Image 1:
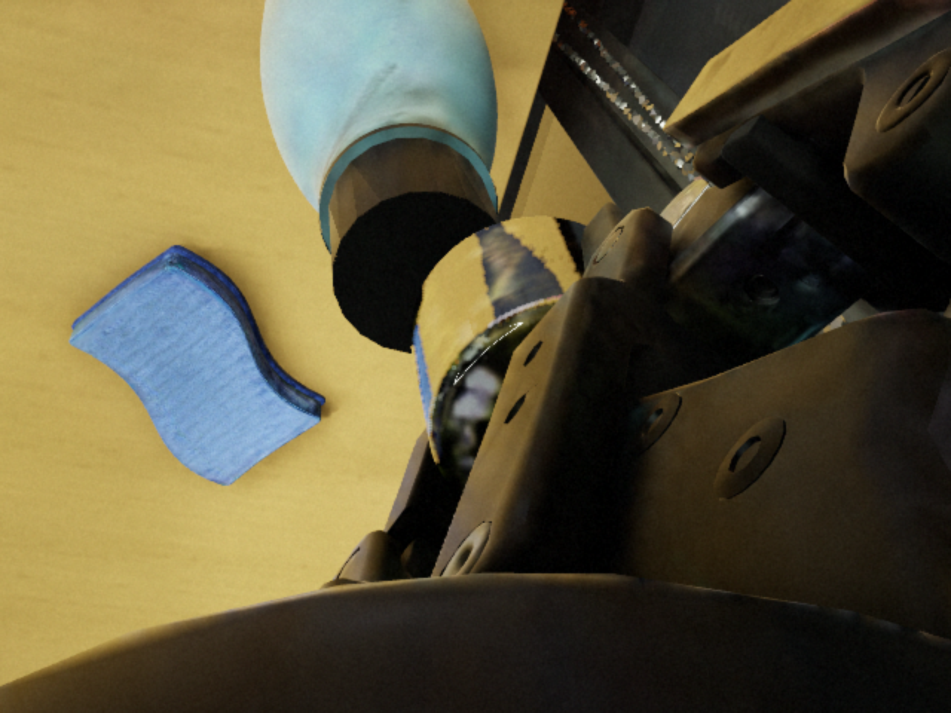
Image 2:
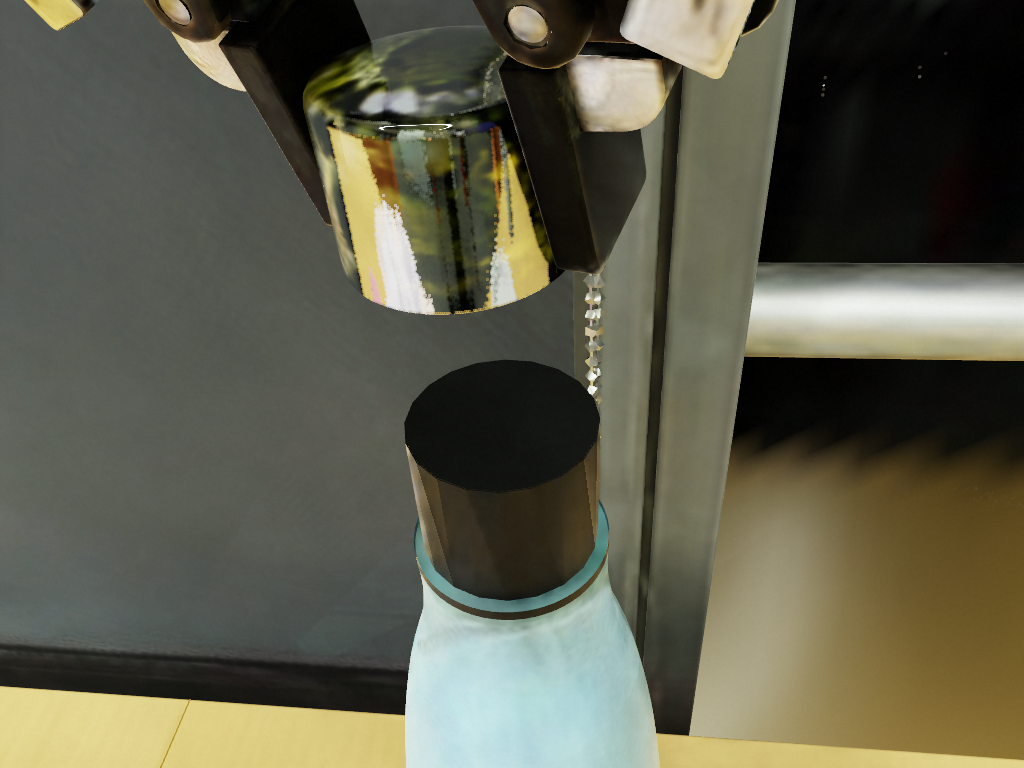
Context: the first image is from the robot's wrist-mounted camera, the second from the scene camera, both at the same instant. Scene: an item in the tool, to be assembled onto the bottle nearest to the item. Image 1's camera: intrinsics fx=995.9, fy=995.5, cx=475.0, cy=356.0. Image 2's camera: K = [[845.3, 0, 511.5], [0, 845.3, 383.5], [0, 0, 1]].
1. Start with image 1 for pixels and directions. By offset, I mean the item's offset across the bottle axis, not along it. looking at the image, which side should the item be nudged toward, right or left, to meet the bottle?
left
